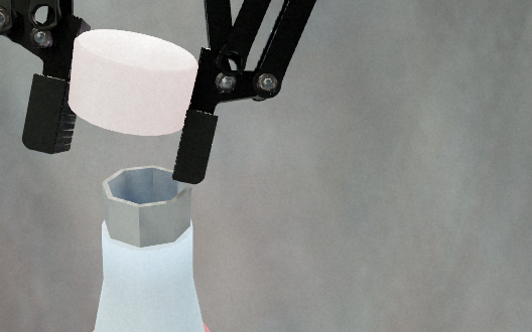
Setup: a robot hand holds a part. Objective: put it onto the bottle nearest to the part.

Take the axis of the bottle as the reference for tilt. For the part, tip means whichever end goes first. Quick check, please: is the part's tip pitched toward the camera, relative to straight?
No
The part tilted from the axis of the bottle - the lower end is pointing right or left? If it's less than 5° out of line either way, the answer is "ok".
left
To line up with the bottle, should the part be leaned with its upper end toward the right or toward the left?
Its upper end should be leaned toward the left.
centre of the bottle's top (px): (146, 184)
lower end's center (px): (129, 109)
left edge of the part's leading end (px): (68, 99)
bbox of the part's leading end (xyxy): [68, 86, 186, 135]
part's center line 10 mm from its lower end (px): (135, 72)
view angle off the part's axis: 68°
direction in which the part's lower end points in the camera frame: [-0.24, 0.85, 0.47]
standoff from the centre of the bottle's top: 22.2 mm
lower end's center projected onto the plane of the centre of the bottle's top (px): (132, 185)
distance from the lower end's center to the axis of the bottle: 4.0 mm
